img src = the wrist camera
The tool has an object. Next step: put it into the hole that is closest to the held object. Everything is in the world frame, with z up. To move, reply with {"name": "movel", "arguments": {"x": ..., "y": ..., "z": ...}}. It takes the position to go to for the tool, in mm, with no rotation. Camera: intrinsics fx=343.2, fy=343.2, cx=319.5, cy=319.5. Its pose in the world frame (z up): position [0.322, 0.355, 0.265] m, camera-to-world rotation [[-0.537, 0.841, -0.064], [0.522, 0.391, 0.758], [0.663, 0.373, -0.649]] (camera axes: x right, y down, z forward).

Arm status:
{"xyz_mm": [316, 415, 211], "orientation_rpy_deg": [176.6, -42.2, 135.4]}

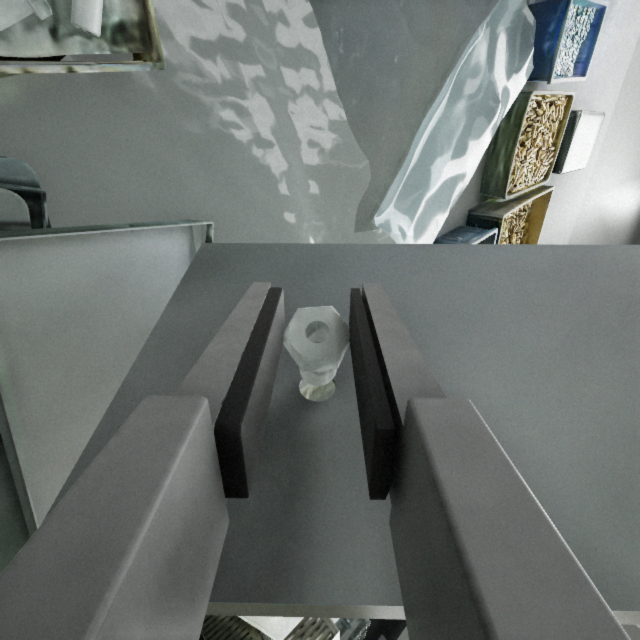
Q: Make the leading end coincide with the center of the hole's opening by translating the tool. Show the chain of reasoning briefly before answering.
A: Now at [316, 415, 211]
Move by [5, 6, -1]
x: 316 + 5 = 321
y: 415 + 6 = 421
z: 211 - 1 = 210
=> {"name": "movel", "arguments": {"x": 321, "y": 421, "z": 210}}
